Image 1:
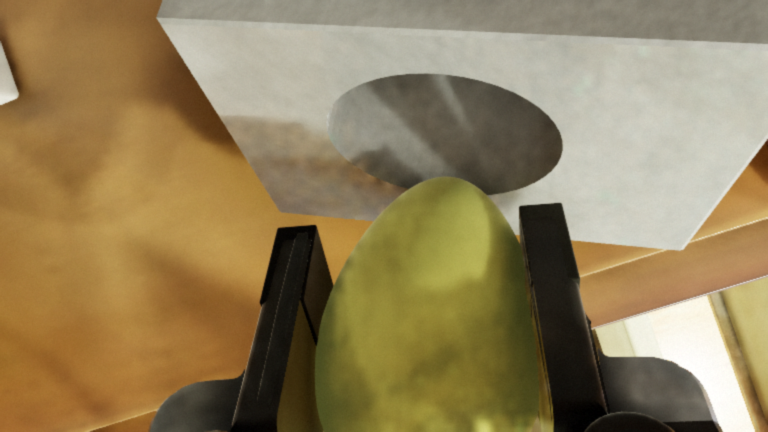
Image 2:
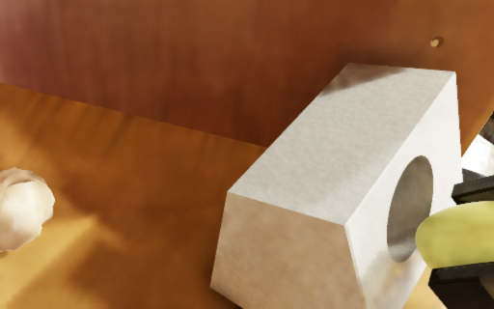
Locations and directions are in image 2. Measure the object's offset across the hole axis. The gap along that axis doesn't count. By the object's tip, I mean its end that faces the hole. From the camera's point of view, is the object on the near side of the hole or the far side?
The far side.

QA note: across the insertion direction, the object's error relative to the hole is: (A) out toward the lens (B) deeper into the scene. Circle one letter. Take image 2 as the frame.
B

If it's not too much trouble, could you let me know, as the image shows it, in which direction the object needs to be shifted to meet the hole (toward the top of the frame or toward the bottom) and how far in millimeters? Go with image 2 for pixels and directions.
Toward the top of the frame, 7.7 mm

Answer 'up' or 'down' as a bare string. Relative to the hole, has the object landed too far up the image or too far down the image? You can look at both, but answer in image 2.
down

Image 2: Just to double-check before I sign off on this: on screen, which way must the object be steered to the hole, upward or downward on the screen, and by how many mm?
Upward, 7.7 mm
